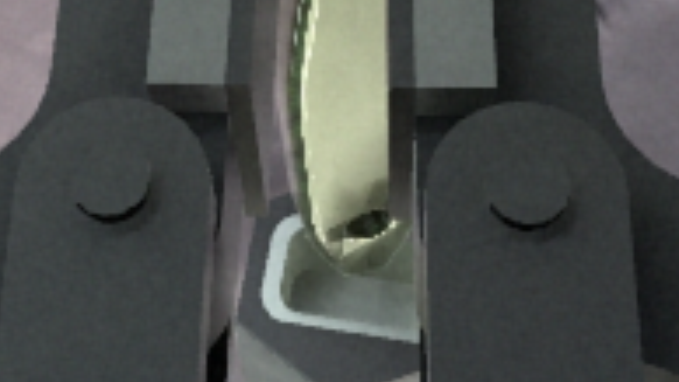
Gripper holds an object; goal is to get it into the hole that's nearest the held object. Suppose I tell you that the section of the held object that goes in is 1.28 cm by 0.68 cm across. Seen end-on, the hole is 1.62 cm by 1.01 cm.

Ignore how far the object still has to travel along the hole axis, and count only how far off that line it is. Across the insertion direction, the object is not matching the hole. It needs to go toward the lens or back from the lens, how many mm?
Toward the lens, 2.0 mm.
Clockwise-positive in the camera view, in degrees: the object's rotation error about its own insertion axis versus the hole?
-28°
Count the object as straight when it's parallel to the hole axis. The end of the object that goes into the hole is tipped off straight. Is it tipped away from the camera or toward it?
toward
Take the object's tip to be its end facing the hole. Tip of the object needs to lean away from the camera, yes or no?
Yes
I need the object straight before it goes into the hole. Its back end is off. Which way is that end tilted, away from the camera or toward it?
Away from the camera.
